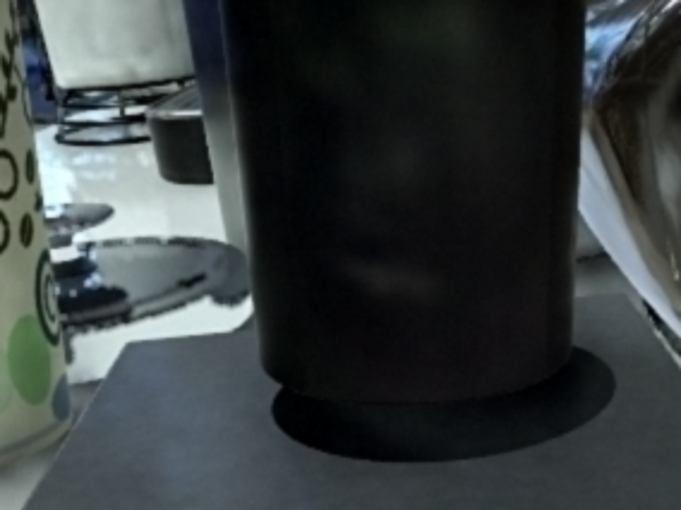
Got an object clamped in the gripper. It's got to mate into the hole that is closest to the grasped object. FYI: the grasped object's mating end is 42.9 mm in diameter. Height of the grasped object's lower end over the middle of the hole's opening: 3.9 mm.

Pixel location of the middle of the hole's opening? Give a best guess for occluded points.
(441, 388)
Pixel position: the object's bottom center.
(414, 350)
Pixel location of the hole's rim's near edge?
(449, 461)
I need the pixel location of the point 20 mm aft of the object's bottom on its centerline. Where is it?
(409, 200)
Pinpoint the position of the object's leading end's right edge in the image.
(570, 343)
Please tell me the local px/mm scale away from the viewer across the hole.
2.7
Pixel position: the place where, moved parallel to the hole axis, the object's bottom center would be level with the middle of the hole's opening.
(417, 376)
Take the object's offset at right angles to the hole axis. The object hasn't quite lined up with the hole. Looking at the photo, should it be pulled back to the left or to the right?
It should be pulled back to the right.
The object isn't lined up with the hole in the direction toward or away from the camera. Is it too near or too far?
Too far
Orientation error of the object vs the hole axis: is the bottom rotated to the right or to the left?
left
